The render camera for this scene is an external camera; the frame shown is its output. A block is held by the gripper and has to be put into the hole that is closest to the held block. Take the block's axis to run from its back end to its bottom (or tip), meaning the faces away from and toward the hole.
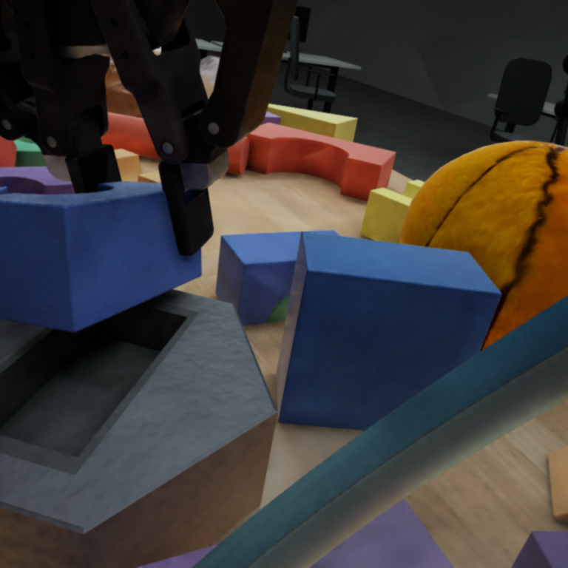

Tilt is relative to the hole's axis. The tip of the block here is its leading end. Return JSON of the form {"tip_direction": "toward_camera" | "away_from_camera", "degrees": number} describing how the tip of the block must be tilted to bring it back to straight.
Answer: {"tip_direction": "away_from_camera", "degrees": 14}

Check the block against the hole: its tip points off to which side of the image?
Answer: Right
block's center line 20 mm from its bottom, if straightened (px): [106, 244]
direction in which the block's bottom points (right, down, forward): [-0.02, 0.96, 0.27]
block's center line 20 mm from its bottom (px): [103, 240]
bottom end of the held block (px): [107, 293]
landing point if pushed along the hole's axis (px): [107, 316]
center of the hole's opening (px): [88, 358]
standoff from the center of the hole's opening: 10.0 mm

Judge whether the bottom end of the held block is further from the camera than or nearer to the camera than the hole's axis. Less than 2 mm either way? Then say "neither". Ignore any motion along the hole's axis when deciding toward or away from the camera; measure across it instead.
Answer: further
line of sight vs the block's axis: 74 degrees

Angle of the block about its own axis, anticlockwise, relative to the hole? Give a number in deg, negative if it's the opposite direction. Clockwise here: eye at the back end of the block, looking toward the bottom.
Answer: -9
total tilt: 14 degrees
